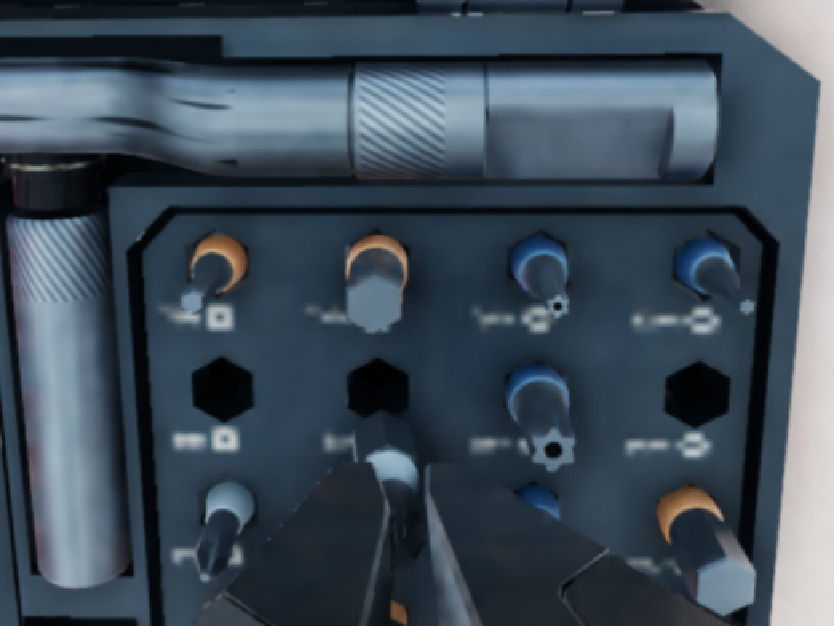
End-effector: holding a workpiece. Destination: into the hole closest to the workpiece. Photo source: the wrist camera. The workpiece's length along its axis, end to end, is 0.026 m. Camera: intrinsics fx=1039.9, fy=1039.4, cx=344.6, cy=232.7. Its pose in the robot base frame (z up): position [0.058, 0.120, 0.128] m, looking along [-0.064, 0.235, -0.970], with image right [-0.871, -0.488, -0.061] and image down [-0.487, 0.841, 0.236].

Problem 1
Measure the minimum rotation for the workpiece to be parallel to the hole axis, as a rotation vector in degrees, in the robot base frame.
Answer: [-3, 5, 0]
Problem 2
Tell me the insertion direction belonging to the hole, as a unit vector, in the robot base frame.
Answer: [0.00, 0.00, -1.00]
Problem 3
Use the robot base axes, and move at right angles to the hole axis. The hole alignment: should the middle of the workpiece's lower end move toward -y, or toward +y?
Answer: -y
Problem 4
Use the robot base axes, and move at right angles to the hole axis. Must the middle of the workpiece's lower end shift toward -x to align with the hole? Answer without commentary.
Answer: no
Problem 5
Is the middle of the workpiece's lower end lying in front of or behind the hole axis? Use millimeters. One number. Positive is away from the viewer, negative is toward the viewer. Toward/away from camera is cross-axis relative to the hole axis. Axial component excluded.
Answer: 4
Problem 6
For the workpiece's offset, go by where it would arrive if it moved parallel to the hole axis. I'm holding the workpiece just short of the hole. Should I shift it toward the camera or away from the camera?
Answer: I should shift it toward the camera.
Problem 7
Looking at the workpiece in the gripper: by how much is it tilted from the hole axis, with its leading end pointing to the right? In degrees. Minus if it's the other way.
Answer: -6
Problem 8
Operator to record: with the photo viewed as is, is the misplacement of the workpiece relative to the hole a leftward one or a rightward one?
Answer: Rightward
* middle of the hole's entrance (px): (378, 391)
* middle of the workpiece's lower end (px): (381, 437)
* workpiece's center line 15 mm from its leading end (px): (392, 502)
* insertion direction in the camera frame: [0.06, -0.24, 0.97]
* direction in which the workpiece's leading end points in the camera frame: [-0.04, -0.24, 0.97]
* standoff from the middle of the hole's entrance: 3 mm
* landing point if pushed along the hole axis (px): (381, 426)
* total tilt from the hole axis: 6 degrees
